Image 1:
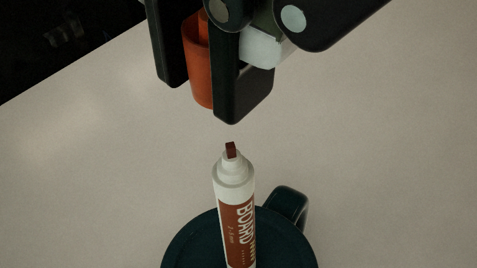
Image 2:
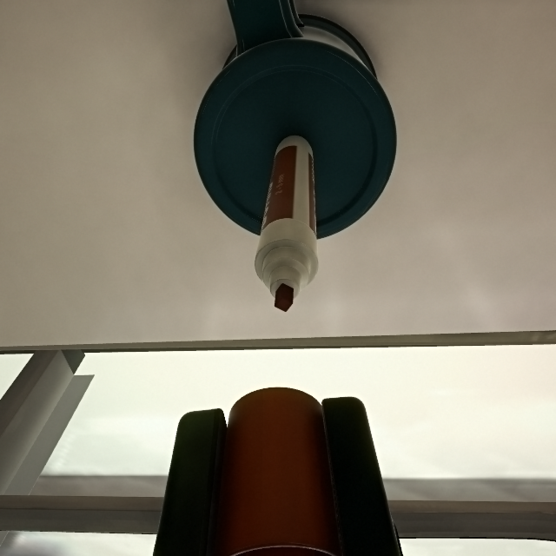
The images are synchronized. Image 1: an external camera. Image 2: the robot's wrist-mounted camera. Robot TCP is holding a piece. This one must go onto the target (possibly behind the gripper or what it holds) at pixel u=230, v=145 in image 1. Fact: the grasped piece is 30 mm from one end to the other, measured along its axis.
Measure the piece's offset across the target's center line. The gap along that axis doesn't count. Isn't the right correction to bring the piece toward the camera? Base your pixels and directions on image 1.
No
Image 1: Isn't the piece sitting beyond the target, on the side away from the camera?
No
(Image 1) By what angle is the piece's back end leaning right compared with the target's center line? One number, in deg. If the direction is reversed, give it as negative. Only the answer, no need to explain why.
2
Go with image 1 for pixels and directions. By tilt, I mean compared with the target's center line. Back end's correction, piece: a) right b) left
b
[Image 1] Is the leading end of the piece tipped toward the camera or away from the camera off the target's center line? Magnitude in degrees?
Away, 4°
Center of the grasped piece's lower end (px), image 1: (219, 90)
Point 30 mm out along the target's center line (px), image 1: (225, 87)
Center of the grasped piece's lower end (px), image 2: (276, 417)
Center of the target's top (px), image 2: (283, 305)
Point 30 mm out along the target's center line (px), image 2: (276, 405)
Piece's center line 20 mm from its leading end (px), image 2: (279, 530)
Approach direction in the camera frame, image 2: [0.06, -0.58, 0.82]
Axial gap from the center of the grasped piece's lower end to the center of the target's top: 0.0305 m
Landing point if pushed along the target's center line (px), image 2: (283, 313)
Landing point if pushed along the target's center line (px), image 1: (225, 149)
